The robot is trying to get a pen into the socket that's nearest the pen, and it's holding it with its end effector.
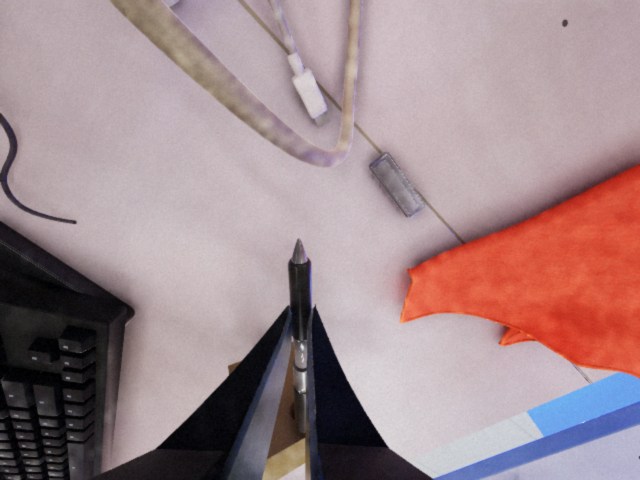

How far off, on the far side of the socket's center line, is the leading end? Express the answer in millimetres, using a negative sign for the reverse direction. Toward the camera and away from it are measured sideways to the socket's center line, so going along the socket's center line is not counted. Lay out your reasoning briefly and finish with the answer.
Leading end at (304, 423), socket at (300, 409)
Gap along the axis ≈ 0.6 mm
Pushed straight in, it lands at (304, 423)
Its miss has a component of 14.0 px toward the camera
Scale that way ≈ 1.72 px/mm
Offset = 14.0 / 1.72 = 8.1 mm
Final answer: -8.1

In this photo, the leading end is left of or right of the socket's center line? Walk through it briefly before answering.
Leading end at (304, 423), socket at (300, 409)
Gap along the axis ≈ 0.6 mm
Pushed straight in, it lands at (304, 423)
Its miss has a component of 4.4 px right
Scale that way ≈ 1.53 px/mm
Offset = 4.4 / 1.53 = 2.9 mm
Final answer: right
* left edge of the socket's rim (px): (290, 410)
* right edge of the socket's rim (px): (309, 409)
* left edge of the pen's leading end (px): (295, 424)
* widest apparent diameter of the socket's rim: 21 px
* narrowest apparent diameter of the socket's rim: 18 px
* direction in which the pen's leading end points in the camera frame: [-0.01, 0.91, 0.42]
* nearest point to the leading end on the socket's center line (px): (299, 409)
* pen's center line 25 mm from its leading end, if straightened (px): (304, 399)
